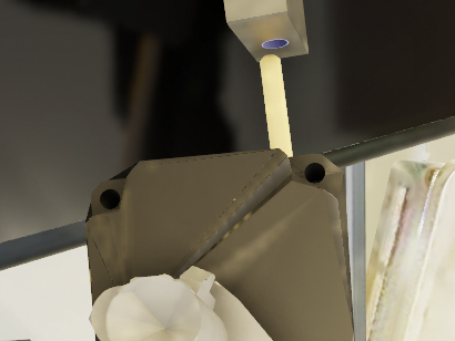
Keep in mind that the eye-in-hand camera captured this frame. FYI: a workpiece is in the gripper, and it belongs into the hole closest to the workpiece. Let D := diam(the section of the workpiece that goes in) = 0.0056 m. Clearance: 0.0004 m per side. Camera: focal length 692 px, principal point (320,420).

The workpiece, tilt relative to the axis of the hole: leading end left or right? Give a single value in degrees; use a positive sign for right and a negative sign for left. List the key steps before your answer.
Leading end at (269,56)
10 mm back along its center line: (274,97)
If it were straight, that would be at (274,97)
The difference has a component of 0.1 px right
At about 3.78 px/mm, that's 0.1 / 3.78 = 0.0 mm
Its tail end leans asin(0.0 / 10) = 0° that way
So: 0
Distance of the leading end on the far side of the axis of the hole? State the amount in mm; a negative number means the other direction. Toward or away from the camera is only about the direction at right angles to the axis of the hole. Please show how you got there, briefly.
Leading end at (269,56), hole at (275,43)
Gap along the axis ≈ 1.9 mm
Pushed straight in, it lands at (268,48)
Its miss has a component of 4.2 px away from the camera
Scale that way ≈ 1.26 px/mm
Offset = 4.2 / 1.26 = 3.3 mm
So: 3.3
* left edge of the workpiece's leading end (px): (259,57)
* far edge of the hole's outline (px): (275,47)
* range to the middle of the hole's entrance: 20.2 cm
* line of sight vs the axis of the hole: 73°
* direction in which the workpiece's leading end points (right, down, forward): [-0.12, -0.97, -0.20]
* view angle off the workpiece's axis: 74°
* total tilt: 0°
